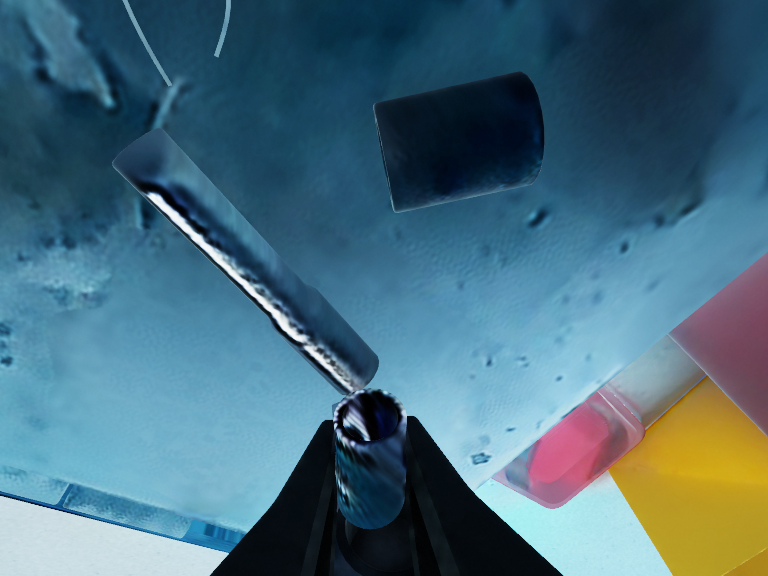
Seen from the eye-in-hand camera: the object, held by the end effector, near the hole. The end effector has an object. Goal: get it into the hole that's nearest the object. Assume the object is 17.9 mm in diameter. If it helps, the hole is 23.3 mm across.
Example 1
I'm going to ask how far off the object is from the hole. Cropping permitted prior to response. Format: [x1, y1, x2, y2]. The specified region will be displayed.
[250, 326, 500, 576]
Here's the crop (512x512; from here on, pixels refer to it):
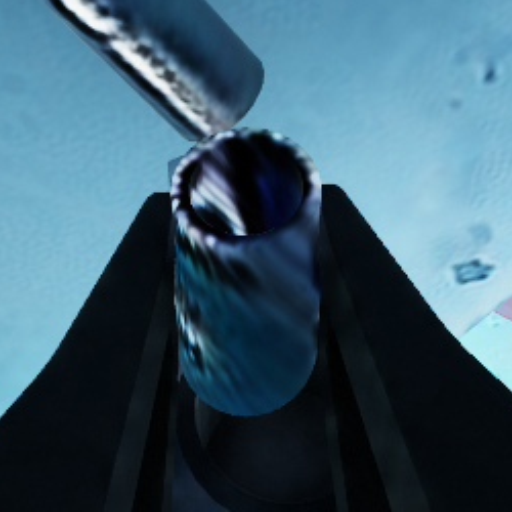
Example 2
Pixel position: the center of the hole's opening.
[287, 401]
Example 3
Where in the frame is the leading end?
[248, 344]
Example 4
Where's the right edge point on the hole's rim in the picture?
[380, 401]
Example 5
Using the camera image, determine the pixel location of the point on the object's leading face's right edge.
[316, 345]
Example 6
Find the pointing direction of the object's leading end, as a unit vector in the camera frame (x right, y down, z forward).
[-0.01, 0.83, 0.56]
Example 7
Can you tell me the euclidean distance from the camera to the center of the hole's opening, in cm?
12.1 cm
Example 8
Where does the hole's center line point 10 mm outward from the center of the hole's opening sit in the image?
[288, 353]
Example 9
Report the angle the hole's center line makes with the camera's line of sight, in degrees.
30
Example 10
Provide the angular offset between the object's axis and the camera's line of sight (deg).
29
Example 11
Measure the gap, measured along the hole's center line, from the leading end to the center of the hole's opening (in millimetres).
3.0
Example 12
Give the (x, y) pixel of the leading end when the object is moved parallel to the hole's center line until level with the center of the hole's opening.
[248, 358]
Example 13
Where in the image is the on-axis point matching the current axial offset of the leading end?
[287, 387]
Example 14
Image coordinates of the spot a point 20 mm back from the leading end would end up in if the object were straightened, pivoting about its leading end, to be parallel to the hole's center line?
[246, 241]
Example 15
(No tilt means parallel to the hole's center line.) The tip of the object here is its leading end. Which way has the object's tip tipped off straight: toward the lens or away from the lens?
Away from the lens, by 4°.
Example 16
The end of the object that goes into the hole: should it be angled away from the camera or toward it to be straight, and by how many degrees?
Toward the camera, 4°
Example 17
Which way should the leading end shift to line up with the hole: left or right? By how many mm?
5.1 mm right
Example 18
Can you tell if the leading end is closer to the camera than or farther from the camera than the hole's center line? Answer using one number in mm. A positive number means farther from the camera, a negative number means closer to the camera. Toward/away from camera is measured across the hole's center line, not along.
5.7
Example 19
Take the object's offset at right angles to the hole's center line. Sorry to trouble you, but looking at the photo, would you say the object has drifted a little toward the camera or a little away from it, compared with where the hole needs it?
away
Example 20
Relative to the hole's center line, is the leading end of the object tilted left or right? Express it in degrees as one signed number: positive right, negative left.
0
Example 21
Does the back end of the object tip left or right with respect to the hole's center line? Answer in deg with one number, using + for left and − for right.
0
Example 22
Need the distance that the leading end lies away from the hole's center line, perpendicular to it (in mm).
7.6
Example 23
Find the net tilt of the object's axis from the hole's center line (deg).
4
